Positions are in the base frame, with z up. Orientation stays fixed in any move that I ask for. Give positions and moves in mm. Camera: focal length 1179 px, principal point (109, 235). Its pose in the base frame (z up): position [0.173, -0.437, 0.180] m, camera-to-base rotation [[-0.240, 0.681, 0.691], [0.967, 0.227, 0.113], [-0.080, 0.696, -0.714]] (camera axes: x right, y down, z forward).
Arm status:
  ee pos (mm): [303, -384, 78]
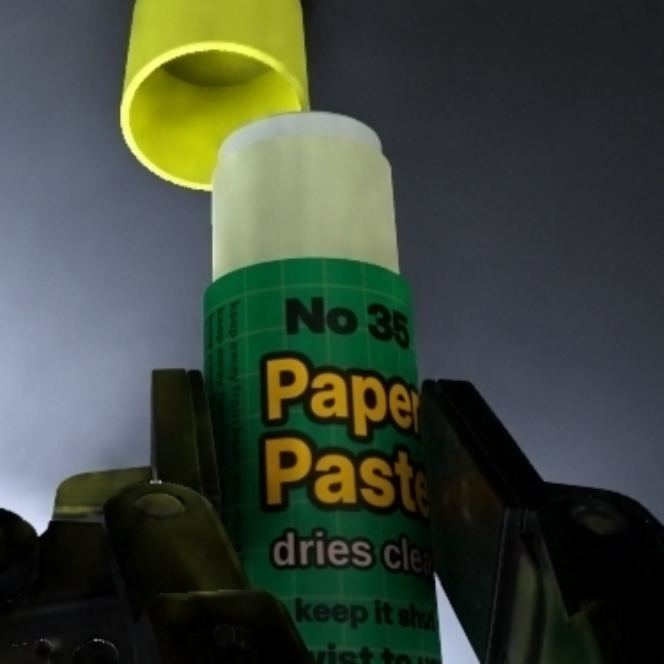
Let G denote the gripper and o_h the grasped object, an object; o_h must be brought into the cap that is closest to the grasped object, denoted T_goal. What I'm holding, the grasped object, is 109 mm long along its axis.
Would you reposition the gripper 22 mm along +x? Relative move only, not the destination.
[22, 0, 0]
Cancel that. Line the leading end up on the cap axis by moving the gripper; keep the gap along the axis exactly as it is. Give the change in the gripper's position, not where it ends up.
[5, -12, 0]
